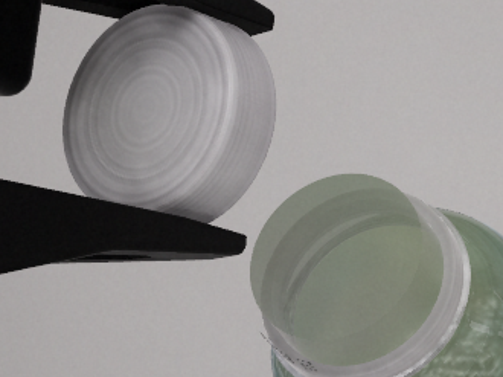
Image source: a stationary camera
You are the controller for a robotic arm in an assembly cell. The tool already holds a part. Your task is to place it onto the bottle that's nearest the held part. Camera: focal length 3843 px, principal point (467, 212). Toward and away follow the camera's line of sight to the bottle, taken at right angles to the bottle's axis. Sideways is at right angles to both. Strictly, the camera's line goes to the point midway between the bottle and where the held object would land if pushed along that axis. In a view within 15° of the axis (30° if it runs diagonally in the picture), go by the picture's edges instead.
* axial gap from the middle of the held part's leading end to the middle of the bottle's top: 29 mm
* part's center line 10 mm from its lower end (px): (154, 112)

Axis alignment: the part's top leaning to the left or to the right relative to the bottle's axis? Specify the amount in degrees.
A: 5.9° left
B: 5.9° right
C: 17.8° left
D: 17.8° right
C
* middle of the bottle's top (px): (335, 255)
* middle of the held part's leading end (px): (188, 125)

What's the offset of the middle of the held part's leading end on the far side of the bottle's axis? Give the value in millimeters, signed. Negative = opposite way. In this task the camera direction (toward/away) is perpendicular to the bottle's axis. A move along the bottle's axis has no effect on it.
23

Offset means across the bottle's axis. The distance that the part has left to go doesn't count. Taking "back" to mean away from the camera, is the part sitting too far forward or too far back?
too far back
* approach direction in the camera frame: [0.34, 0.45, 0.83]
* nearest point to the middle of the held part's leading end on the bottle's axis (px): (275, 185)
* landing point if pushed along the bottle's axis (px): (249, 196)

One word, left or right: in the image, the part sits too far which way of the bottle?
left

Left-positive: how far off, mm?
5 mm
